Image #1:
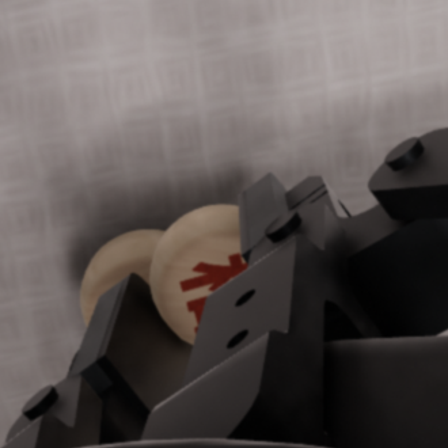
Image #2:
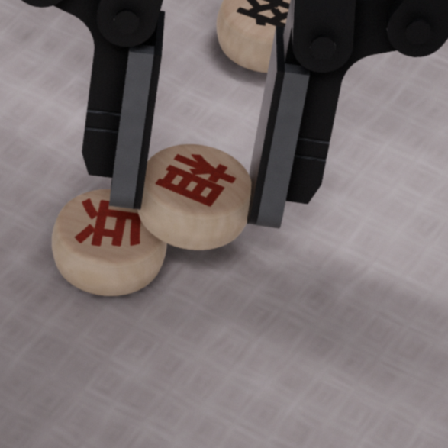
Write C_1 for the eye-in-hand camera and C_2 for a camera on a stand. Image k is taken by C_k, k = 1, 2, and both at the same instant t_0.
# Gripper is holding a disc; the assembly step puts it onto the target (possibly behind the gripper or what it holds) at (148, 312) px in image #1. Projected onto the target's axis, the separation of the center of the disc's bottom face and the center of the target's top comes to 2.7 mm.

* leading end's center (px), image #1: (217, 261)
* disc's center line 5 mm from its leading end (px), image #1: (221, 275)
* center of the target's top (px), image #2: (110, 224)
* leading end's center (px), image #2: (191, 215)
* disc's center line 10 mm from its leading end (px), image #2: (197, 180)
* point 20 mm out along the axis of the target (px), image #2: (115, 156)
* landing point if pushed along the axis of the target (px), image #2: (190, 224)
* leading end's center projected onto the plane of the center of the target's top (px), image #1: (216, 253)
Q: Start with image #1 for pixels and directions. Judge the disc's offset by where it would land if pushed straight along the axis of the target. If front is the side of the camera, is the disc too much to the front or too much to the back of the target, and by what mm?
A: Too much to the front, 10 mm.
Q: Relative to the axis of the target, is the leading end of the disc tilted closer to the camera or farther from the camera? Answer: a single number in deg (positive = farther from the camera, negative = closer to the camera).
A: 4
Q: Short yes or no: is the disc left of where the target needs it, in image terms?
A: No
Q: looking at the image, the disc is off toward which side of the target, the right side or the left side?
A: the right side
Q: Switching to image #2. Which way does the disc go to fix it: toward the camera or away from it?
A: Toward the camera, 2 mm.
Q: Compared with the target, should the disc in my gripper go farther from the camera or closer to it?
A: It should go closer to the camera.
